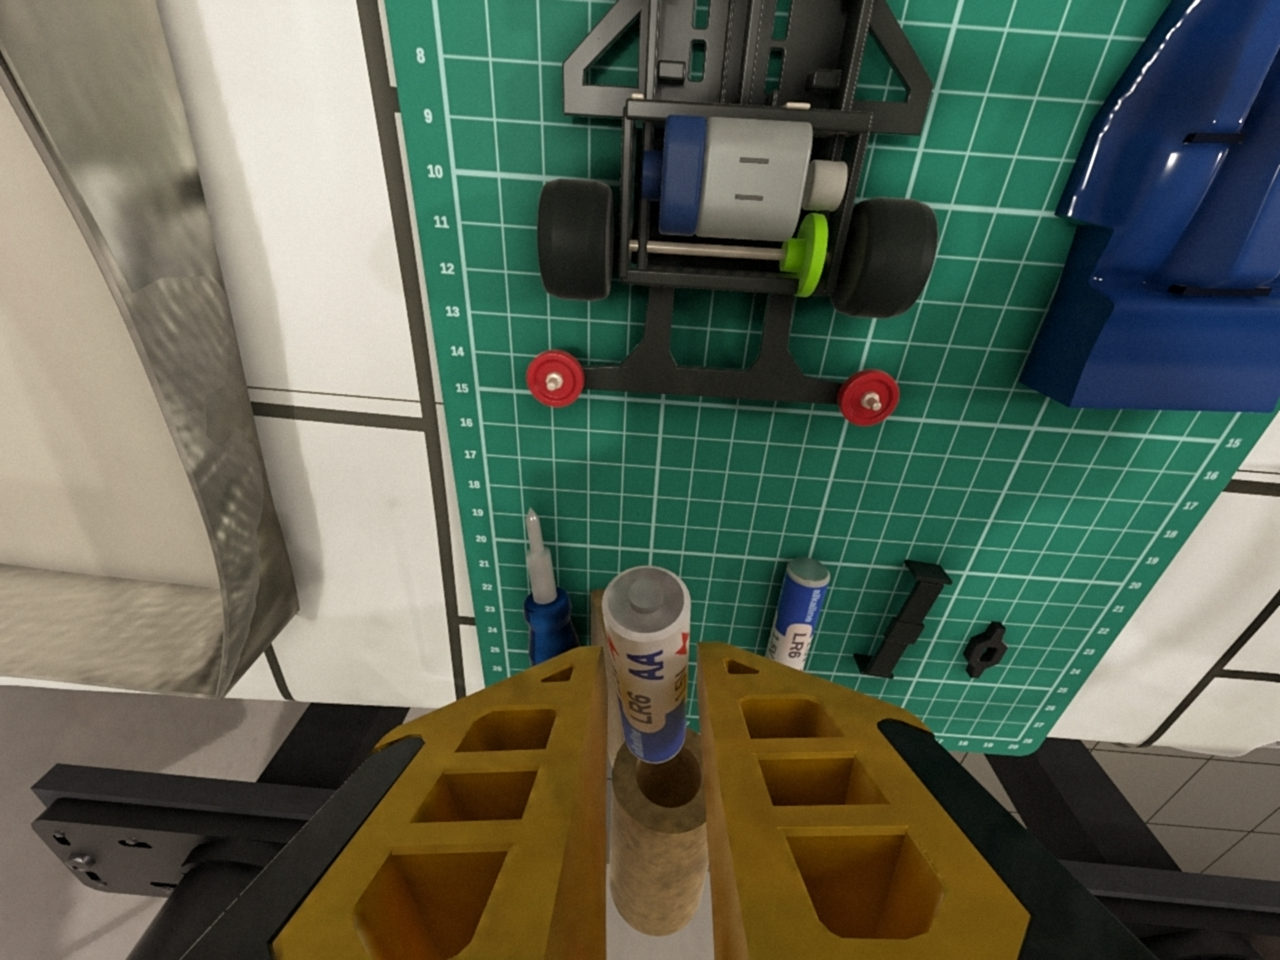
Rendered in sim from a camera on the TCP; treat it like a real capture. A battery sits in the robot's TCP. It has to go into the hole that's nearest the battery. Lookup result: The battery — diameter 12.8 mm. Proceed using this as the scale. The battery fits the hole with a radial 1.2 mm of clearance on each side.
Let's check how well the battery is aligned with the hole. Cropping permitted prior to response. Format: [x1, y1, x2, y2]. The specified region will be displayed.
[500, 500, 850, 850]
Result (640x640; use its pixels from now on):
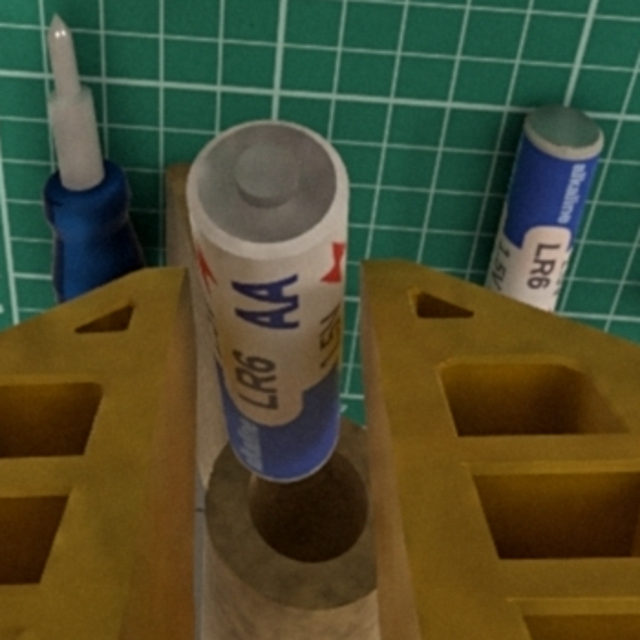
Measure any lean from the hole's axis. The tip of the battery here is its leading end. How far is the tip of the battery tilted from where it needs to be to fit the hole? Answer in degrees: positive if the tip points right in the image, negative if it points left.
+3°
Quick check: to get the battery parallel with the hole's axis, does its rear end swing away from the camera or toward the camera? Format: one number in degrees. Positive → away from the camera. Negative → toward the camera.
14
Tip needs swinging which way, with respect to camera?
Toward the camera.
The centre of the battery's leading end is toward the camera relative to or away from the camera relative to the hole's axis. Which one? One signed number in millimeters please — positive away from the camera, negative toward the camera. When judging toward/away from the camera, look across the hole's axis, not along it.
-1.6
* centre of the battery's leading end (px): (283, 424)
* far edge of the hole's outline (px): (312, 442)
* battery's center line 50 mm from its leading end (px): (266, 175)
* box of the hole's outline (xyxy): [247, 442, 368, 562]
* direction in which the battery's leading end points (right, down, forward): [0.05, 0.73, 0.68]
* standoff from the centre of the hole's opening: 16.2 mm
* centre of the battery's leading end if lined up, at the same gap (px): (317, 417)
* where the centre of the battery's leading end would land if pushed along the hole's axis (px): (275, 506)
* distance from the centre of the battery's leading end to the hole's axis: 4.1 mm
